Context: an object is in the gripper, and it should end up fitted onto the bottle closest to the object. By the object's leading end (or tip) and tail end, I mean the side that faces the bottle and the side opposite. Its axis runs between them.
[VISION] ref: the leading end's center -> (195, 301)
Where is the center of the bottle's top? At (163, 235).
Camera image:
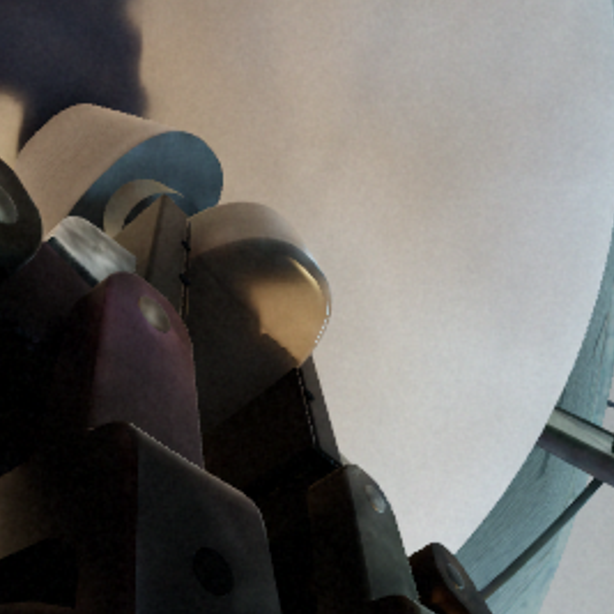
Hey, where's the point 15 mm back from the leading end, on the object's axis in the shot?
(198, 340)

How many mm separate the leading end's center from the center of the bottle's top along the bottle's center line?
14 mm

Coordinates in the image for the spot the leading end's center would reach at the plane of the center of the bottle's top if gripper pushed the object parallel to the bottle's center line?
(169, 276)

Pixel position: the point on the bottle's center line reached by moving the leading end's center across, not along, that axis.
(190, 256)

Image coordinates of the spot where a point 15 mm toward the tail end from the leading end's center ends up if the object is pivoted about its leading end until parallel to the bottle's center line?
(232, 334)

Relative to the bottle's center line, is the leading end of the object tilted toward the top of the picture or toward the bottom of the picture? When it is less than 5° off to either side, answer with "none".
none

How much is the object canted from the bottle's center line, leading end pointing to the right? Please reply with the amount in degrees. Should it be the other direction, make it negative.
22

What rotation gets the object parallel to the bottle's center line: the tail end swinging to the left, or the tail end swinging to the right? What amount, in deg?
22° right

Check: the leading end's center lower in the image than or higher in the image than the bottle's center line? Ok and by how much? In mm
9 mm lower
